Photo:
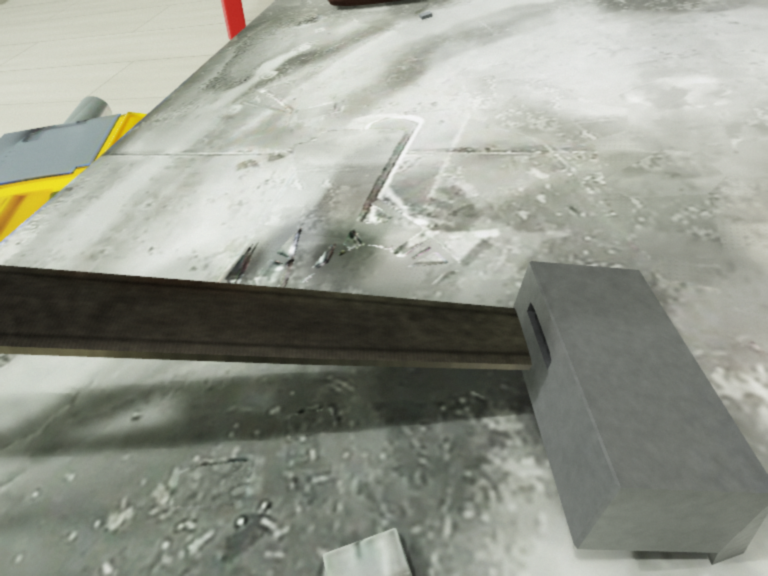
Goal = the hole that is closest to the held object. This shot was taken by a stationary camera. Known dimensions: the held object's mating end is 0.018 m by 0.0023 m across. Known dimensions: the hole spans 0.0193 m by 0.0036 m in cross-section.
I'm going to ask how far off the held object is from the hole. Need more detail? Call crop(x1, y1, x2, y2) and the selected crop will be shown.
crop(260, 150, 610, 500)
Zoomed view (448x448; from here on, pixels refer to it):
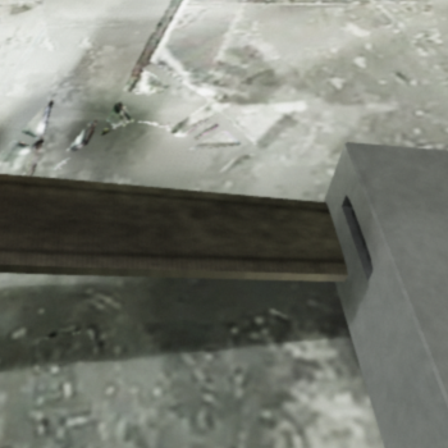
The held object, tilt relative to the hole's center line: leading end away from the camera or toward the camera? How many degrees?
Away, 1°
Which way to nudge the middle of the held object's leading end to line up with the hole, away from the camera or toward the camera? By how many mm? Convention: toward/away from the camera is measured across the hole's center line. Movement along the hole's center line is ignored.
Away, 1.6 mm
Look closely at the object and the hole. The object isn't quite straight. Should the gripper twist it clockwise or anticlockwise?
anticlockwise
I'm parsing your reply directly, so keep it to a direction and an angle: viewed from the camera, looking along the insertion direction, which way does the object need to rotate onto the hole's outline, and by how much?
counterclockwise 3°
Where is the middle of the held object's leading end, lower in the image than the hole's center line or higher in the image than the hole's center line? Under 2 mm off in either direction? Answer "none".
none
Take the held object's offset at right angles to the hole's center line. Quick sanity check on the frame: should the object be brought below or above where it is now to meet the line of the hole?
Above
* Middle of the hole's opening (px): (357, 234)
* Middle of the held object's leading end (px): (335, 239)
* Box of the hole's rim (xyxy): [341, 196, 373, 278]
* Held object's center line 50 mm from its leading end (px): (48, 221)
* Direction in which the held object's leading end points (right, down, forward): [0.99, 0.07, 0.12]
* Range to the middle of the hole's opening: 13.4 cm
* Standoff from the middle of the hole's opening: 4.5 mm
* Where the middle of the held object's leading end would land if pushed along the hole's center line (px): (360, 241)
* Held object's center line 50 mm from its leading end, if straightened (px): (48, 220)
